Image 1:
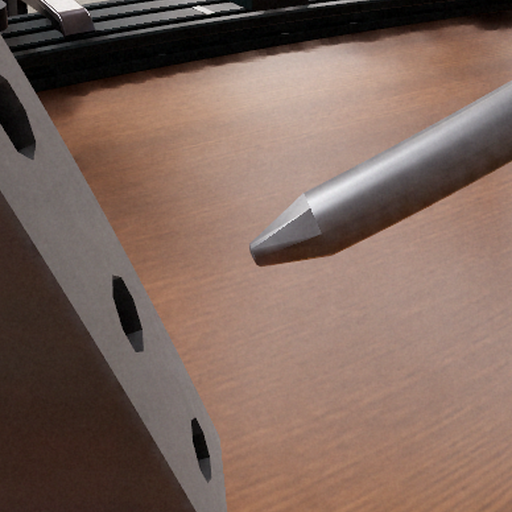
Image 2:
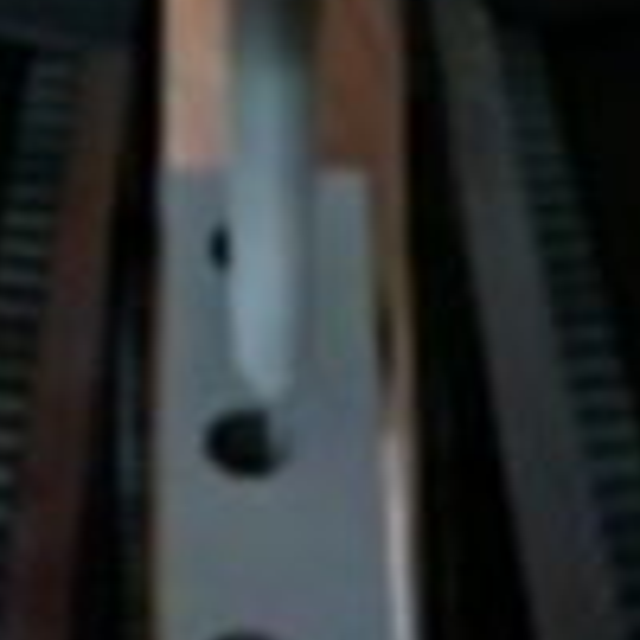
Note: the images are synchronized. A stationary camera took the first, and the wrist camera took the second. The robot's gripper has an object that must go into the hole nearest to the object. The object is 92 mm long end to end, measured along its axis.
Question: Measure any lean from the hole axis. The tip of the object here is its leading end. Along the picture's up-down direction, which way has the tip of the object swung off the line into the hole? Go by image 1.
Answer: Downward

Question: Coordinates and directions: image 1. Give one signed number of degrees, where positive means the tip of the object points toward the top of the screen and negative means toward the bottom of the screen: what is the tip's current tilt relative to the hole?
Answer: -5

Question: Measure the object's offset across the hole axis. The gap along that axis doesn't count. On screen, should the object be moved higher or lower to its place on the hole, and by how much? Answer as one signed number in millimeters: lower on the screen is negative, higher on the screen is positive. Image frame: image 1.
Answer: -1.2 mm

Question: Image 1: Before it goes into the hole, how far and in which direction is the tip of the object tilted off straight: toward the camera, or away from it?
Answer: 4° away from the camera

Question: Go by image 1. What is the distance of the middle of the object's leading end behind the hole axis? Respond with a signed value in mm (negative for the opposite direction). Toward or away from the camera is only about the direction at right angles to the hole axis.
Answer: -4.1

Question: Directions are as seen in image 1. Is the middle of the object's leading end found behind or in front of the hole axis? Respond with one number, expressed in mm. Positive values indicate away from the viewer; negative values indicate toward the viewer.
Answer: -4.1
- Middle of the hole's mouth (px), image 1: (128, 313)
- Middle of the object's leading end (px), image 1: (253, 256)
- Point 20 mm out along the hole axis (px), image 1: (297, 252)
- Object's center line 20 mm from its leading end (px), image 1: (425, 169)
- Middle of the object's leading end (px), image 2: (273, 388)
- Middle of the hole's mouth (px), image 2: (249, 443)
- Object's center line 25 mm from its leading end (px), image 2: (273, 246)
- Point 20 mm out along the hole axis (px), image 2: (246, 331)
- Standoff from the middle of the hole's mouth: 15.5 mm
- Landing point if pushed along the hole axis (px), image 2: (274, 471)
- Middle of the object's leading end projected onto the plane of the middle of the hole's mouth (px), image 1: (116, 306)
